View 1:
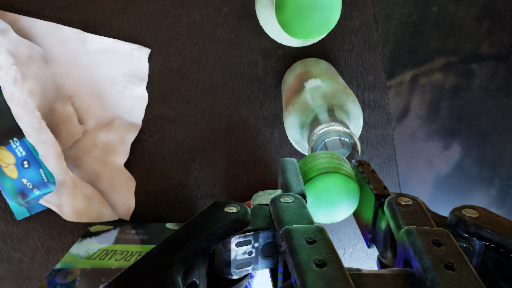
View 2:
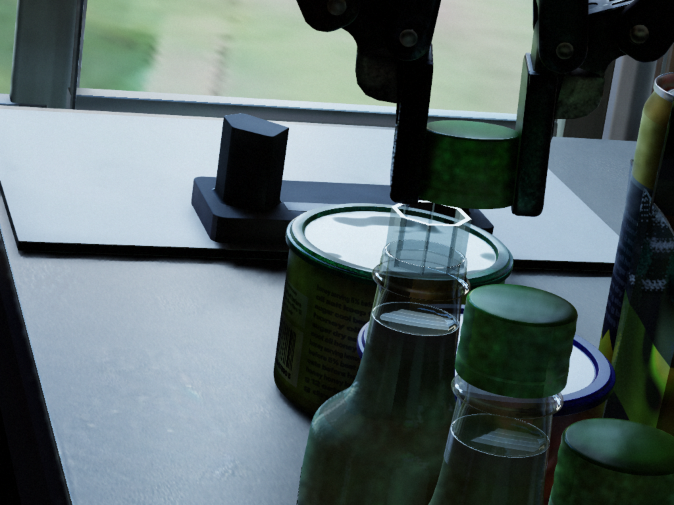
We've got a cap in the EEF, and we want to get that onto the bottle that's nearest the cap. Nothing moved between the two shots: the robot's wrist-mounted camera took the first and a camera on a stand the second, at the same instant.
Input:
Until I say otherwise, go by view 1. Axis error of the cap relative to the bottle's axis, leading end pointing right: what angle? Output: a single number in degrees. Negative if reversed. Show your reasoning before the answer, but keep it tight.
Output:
Leading end at (322, 175)
10 mm back along its center line: (326, 188)
If it were straight, that would be at (324, 186)
The difference has a component of 0.4 px right
At about 2.42 px/mm, that's 0.4 / 2.42 = 0.2 mm
Its tail end leans asin(0.2 / 10) = 1° that way, so its leading end points left
Final answer: -1

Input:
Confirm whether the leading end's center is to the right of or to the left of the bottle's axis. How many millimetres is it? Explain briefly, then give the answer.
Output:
Leading end at (322, 175), bottle at (339, 166)
Gap along the axis ≈ 4.5 mm
Pushed straight on, it lands at (321, 171)
Its miss has a component of 19.3 px left
Scale that way ≈ 2.25 px/mm
Offset = 19.3 / 2.25 = 8.6 mm
Final answer: left, 8.6 mm

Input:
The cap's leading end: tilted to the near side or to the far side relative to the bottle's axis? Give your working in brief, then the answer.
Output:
Leading end at (322, 175)
10 mm back along its center line: (326, 188)
If it were straight, that would be at (324, 186)
The difference has a component of 2.2 px to the far side
At about 2.13 px/mm, that's 2.2 / 2.13 = 1.0 mm
Its tail end leans asin(1.0 / 10) = 6° that way, so its leading end points to the near side
Final answer: near side
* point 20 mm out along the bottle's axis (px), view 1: (347, 187)
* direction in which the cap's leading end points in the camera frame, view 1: [0.00, -0.45, 0.89]
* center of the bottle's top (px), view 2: (431, 212)
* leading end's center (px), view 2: (465, 197)
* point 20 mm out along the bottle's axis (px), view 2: (443, 138)
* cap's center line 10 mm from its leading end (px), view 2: (469, 159)
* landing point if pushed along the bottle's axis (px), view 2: (462, 213)
